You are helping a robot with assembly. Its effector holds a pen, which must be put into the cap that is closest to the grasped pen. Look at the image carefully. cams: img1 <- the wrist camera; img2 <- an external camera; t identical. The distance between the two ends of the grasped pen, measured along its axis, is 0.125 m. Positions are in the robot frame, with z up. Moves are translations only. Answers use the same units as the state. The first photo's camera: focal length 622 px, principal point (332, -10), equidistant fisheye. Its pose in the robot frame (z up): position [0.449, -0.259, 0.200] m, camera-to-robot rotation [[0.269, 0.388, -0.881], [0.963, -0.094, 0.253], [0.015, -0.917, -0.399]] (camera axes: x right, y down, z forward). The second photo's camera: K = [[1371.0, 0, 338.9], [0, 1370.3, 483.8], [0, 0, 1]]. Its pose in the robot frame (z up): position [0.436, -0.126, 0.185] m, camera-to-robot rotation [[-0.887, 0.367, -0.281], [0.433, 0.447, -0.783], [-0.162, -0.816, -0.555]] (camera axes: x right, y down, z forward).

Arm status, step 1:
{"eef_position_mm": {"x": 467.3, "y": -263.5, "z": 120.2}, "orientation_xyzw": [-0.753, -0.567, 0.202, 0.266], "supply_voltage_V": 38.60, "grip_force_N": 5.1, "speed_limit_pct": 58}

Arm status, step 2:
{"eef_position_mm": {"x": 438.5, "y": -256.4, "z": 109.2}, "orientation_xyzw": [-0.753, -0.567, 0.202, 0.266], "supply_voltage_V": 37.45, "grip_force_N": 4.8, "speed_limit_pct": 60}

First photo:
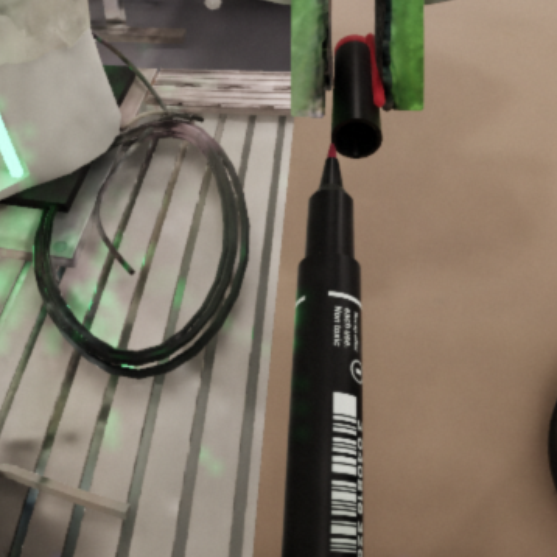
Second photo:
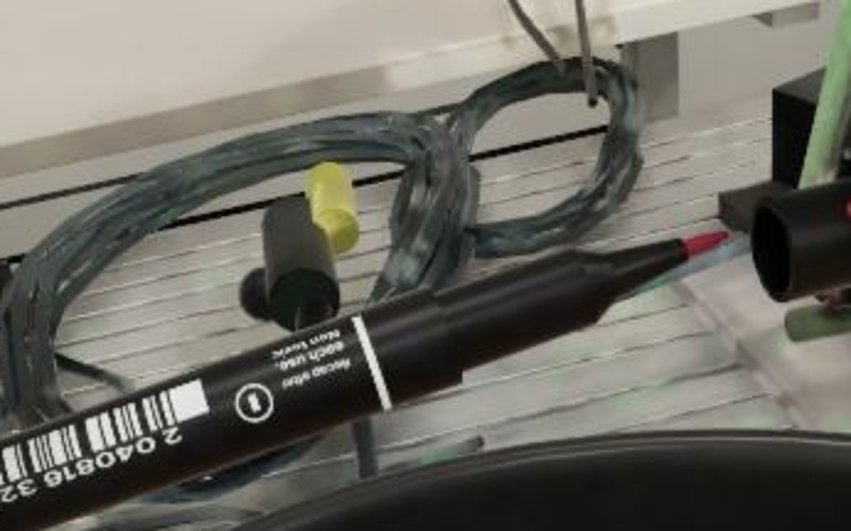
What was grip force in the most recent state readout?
4.8 N
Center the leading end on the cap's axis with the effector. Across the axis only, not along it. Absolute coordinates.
{"x": 439.9, "y": -251.6, "z": 108.8}
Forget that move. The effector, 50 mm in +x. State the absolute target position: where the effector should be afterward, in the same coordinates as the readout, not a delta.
{"x": 488.5, "y": -256.4, "z": 109.2}
